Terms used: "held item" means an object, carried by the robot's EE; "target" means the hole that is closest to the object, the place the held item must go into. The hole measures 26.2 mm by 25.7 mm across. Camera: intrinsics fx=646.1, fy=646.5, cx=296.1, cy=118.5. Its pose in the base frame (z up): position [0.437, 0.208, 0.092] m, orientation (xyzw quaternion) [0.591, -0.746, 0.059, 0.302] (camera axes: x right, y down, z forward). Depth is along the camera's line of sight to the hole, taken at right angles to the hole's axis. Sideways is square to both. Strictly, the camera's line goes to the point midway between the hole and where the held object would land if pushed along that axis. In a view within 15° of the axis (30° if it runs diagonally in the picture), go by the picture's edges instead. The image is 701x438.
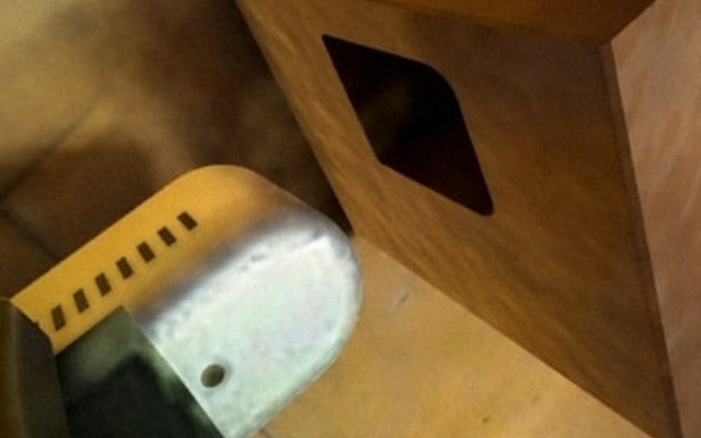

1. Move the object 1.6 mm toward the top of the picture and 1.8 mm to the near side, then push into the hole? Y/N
No. Roll the object 8 degrees clockwise, as seen from its tail end. Then make that move, and guide it straight in.

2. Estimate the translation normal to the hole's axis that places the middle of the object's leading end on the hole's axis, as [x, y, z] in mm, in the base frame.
[2.2, 0.8, 0.4]

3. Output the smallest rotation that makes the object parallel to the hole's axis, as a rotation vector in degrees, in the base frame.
[1, 0, 0]

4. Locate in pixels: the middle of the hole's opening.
[405, 124]

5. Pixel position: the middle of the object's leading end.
[313, 216]

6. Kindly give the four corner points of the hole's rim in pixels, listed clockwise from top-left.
[318, 32], [446, 69], [501, 226], [377, 162]

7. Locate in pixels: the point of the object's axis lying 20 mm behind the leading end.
[190, 316]

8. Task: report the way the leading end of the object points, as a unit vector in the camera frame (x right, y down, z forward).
[0.77, -0.57, 0.28]

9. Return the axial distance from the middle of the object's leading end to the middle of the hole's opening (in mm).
17.9

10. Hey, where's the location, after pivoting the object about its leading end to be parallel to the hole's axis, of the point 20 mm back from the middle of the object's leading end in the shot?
[192, 318]

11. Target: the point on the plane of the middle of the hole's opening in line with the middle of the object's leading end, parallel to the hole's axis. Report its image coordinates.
[408, 136]
